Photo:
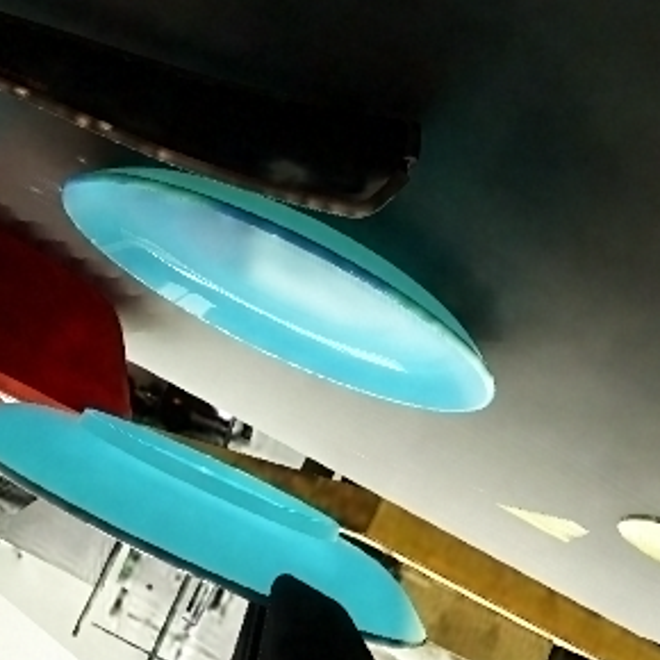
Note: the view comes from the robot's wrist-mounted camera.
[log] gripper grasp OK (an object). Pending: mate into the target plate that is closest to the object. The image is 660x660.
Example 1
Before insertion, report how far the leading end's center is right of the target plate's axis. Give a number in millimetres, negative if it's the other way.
4.2
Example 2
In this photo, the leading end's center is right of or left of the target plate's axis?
right
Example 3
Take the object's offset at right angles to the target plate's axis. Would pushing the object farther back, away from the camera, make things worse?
No
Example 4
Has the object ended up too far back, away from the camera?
No
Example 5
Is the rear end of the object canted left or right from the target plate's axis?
right
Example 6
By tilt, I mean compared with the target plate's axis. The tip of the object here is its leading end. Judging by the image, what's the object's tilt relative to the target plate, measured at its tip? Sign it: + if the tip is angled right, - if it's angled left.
-2°
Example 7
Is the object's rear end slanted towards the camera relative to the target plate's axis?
no
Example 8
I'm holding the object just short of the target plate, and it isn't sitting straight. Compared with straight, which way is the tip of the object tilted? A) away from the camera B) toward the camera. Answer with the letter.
B
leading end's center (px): (213, 466)
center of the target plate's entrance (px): (269, 306)
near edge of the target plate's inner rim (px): (296, 245)
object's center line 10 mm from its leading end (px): (192, 513)
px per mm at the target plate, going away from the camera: 1.1
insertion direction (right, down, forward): [0.44, -0.89, 0.14]
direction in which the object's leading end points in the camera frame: [0.42, -0.91, 0.03]
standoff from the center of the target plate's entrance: 36.1 mm
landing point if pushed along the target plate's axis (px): (293, 303)
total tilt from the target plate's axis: 6°
